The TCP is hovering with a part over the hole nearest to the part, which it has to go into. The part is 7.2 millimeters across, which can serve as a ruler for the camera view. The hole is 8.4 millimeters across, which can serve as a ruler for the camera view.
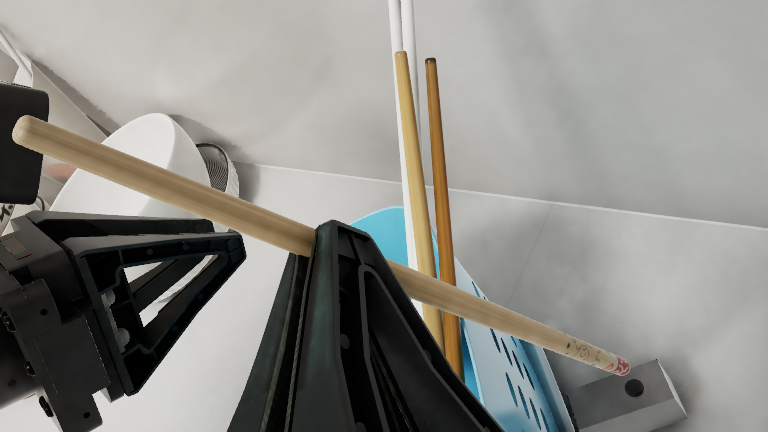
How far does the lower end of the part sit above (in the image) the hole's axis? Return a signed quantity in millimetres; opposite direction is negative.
-1.9
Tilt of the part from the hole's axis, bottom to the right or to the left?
Right
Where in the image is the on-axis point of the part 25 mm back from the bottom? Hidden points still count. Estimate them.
[600, 358]
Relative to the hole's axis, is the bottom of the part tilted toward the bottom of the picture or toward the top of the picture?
Up
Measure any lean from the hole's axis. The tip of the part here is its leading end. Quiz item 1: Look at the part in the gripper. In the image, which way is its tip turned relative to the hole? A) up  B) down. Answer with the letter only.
A
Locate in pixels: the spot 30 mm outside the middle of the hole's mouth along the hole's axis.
[615, 364]
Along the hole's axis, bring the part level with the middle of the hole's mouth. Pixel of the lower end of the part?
[640, 390]
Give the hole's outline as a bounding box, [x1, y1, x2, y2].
[624, 379, 643, 397]
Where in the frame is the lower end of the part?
[622, 367]
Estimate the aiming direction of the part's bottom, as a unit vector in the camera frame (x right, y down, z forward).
[0.63, 0.31, 0.71]
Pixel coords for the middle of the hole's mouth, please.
[634, 388]
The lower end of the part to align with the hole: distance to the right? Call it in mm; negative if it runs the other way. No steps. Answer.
-2.5
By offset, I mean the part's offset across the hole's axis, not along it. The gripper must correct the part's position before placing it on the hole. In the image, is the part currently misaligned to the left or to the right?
To the right
